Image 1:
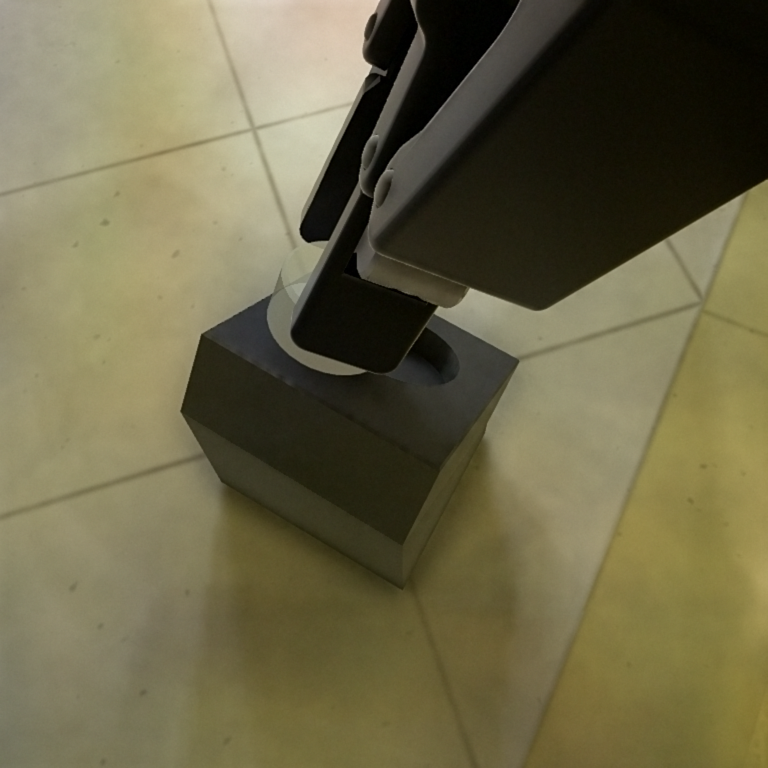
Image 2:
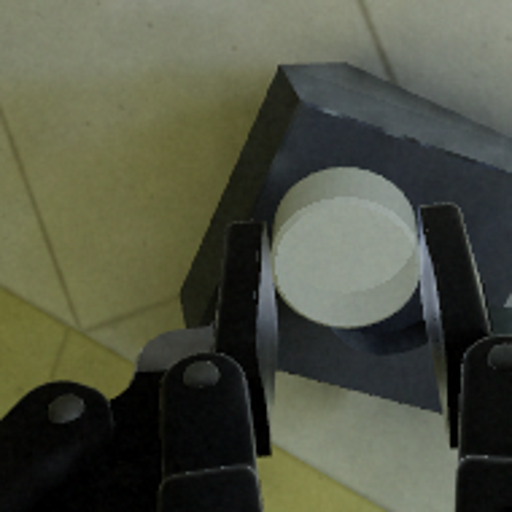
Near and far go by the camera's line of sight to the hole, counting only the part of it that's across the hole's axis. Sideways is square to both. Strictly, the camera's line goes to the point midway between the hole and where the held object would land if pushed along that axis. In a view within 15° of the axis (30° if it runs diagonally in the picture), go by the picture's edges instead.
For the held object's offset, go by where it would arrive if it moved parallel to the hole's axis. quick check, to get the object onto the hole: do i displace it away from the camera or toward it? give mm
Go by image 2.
away from the camera, 22 mm

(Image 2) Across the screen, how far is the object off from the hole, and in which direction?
3 mm to the left

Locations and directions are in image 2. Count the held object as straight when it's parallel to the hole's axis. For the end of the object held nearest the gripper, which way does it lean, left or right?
left

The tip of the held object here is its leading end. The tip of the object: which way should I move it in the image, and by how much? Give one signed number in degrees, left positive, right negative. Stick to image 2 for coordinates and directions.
12°

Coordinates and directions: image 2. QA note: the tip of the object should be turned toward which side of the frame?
Left
